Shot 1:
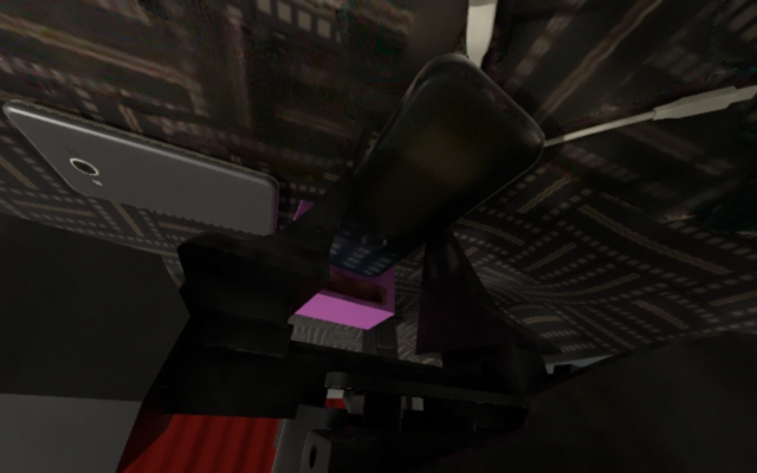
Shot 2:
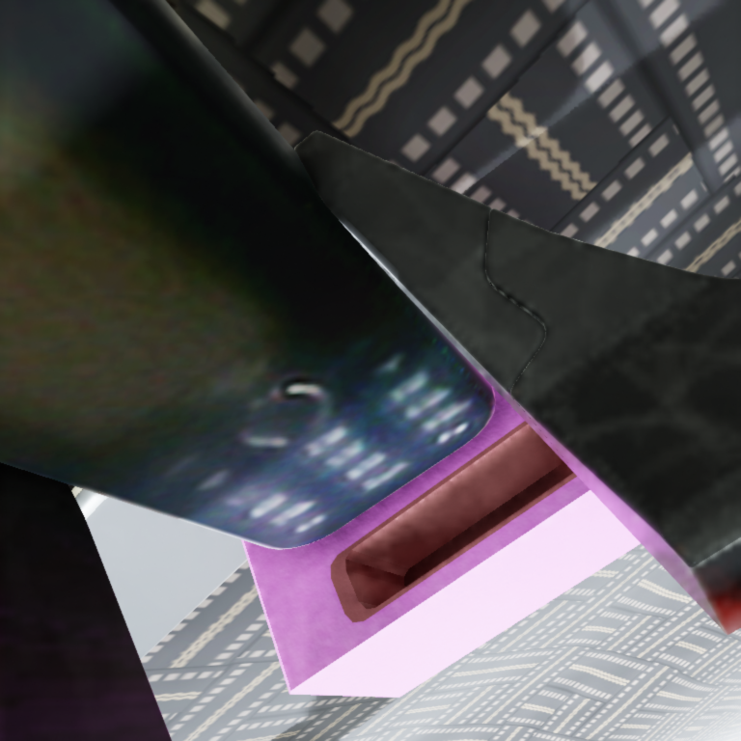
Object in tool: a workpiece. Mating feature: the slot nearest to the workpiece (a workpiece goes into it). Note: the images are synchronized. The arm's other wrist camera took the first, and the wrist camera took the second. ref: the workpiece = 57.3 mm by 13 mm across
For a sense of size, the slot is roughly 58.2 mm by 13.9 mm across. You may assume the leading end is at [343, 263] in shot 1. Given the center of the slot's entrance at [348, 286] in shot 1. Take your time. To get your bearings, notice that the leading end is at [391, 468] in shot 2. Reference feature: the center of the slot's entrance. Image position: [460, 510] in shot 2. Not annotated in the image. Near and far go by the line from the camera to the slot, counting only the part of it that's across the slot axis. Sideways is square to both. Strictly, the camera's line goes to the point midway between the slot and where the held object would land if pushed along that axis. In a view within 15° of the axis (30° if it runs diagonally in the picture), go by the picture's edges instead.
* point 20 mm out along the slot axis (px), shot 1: [359, 274]
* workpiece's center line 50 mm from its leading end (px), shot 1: [376, 228]
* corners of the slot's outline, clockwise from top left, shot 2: [340, 557], [560, 400], [599, 454], [364, 615]
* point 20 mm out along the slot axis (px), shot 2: [414, 485]
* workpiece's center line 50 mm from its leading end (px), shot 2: [252, 381]
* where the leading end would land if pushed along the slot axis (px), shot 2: [399, 472]
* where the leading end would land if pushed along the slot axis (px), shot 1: [341, 265]
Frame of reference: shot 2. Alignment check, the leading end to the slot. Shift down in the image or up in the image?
down
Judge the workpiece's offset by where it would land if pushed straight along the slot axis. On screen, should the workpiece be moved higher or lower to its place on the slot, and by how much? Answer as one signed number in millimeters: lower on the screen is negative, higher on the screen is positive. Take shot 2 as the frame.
-0.9 mm
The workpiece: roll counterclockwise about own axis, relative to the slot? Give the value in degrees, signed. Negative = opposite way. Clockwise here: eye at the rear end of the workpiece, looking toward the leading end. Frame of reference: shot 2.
-0.5
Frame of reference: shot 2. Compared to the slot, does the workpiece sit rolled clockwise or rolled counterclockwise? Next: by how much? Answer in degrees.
clockwise, 0.5°
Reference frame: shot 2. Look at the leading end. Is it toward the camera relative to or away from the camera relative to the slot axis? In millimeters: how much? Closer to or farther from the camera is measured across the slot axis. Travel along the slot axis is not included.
away, 17.4 mm
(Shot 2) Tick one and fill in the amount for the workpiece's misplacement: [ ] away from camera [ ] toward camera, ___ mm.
Away from camera, 17.4 mm
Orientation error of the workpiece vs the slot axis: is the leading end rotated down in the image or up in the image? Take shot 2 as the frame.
down
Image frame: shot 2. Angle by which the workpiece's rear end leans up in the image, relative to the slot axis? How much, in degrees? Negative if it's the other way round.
2.1
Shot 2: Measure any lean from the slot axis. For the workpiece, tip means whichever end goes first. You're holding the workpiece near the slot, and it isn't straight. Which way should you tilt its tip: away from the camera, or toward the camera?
toward
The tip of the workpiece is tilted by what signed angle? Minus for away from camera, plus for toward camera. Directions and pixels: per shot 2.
-3.2°
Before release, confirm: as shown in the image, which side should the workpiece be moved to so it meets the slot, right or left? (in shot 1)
Right
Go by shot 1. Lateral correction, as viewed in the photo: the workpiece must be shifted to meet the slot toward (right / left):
Right
